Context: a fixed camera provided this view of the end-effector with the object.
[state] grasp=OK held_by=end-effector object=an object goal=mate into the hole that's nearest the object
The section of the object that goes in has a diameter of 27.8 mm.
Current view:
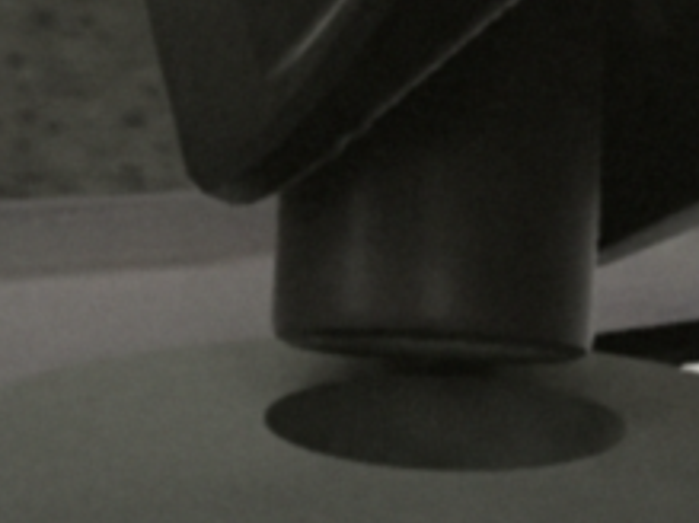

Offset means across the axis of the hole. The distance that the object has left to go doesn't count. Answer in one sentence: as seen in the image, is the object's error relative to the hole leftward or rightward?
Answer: Its error is leftward.

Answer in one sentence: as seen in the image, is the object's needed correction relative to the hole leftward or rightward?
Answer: Its needed correction is rightward.

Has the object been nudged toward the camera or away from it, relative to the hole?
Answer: Away from it

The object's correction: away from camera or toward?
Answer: Toward the camera.

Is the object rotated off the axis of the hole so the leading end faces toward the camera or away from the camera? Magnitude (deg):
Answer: Toward, 16°

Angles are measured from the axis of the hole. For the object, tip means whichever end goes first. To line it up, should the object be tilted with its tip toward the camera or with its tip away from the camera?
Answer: Tilt it 16° with its tip away from the camera.

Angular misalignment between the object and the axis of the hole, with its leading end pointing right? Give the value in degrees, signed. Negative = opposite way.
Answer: 0
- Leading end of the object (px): [436, 353]
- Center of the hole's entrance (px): [452, 414]
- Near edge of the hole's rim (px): [452, 471]
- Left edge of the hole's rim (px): [267, 407]
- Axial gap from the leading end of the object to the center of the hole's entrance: 3.4 mm
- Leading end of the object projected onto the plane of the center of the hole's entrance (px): [435, 390]
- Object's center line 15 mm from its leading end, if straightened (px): [444, 182]
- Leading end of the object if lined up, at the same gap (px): [454, 373]
